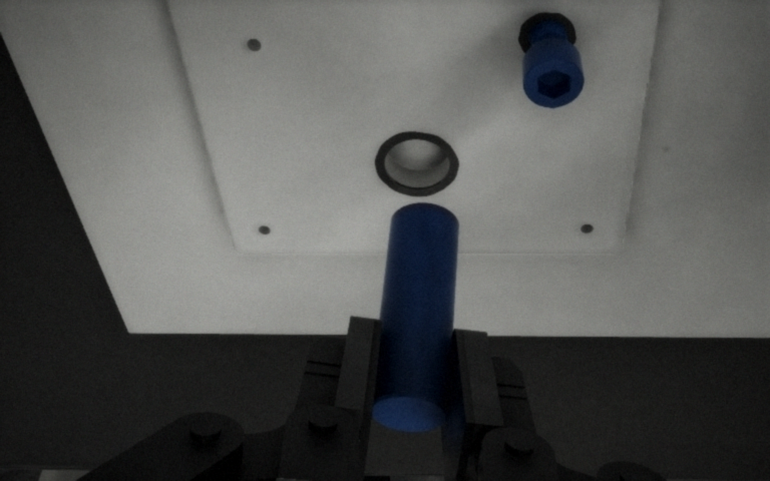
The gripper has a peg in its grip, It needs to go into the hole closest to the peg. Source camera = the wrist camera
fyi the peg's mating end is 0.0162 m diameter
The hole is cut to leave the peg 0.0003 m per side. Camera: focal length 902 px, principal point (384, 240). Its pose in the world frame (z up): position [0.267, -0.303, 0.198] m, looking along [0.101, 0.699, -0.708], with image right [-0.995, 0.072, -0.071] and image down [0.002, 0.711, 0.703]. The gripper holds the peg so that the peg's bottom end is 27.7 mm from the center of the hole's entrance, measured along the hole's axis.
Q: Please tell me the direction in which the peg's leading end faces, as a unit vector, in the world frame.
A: [-0.03, -0.13, -0.99]
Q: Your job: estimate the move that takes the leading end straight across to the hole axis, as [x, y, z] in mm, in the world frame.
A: [3.4, 5.4, 0.0]
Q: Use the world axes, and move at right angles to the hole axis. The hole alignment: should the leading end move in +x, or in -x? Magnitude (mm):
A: 3.4 mm +x
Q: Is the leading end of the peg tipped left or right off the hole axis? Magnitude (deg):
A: 1° right
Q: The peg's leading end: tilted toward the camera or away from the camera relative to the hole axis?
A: toward
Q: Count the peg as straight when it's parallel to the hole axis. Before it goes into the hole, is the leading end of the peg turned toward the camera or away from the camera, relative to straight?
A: toward
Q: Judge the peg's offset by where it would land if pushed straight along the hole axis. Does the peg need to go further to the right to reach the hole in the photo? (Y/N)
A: N
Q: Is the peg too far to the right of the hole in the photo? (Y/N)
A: Y
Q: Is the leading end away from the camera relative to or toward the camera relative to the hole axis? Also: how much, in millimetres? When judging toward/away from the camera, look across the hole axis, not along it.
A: 5.7 mm toward
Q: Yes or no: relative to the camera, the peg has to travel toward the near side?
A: No
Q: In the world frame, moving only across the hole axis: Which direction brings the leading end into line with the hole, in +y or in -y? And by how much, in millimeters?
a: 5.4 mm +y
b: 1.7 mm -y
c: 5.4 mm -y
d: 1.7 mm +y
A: a
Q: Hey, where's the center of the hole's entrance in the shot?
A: (417, 165)
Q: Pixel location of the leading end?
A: (424, 223)
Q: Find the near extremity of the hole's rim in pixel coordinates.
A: (418, 139)
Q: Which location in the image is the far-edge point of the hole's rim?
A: (415, 189)
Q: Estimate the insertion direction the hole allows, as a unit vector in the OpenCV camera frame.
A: [0.07, -0.70, 0.71]
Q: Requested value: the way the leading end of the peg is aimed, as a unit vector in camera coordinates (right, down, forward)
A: [0.09, -0.79, 0.61]
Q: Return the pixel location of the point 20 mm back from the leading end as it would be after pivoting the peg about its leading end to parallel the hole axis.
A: (421, 286)
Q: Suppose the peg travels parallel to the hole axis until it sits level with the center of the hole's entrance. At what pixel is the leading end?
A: (429, 149)
